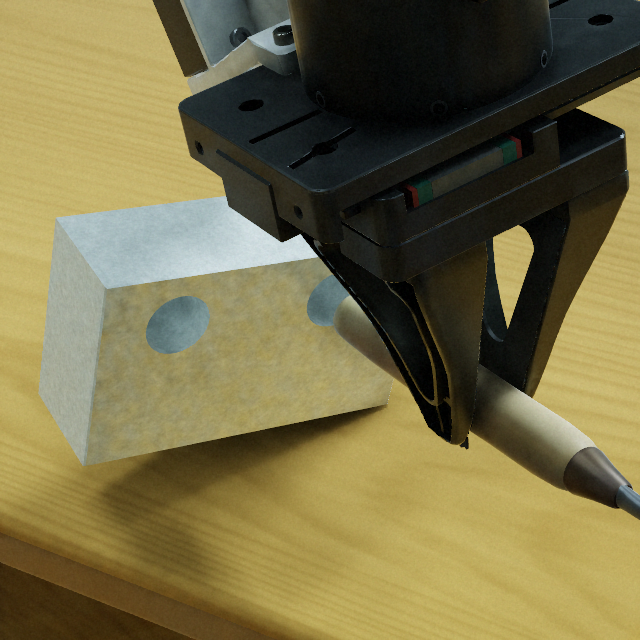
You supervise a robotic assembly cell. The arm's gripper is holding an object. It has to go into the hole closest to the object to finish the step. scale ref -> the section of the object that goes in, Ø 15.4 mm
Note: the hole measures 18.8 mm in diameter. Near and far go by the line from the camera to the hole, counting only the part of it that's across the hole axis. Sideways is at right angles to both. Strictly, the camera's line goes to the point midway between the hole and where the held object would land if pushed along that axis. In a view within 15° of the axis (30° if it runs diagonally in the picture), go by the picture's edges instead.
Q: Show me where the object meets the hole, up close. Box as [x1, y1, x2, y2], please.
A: [270, 260, 400, 390]
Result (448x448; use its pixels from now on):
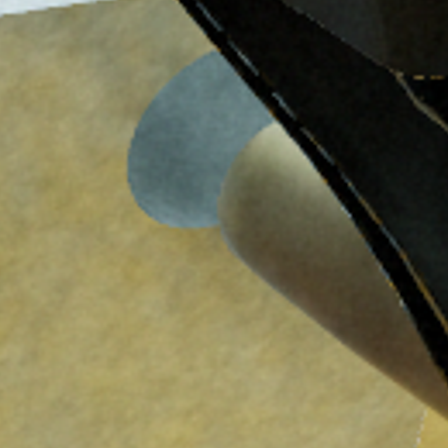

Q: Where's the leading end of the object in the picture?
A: x=273, y=183

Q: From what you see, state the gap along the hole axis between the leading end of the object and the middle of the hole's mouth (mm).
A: 4 mm

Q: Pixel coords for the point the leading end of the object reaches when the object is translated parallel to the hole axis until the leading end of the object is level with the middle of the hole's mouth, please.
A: x=250, y=157

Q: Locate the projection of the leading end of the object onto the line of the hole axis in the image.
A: x=250, y=160

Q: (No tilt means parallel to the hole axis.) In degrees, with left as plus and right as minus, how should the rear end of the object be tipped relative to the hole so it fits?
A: +10°

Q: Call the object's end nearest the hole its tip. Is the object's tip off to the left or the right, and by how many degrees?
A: The left, 10°

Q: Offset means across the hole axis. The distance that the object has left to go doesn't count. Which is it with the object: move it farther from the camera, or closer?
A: Move it closer to the camera, 4 mm.

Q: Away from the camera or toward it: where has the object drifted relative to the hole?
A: Away from it

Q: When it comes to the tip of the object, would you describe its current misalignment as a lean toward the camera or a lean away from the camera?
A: Away

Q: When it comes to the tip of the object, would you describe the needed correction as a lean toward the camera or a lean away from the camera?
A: Toward

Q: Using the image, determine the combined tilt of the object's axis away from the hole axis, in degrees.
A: 12°
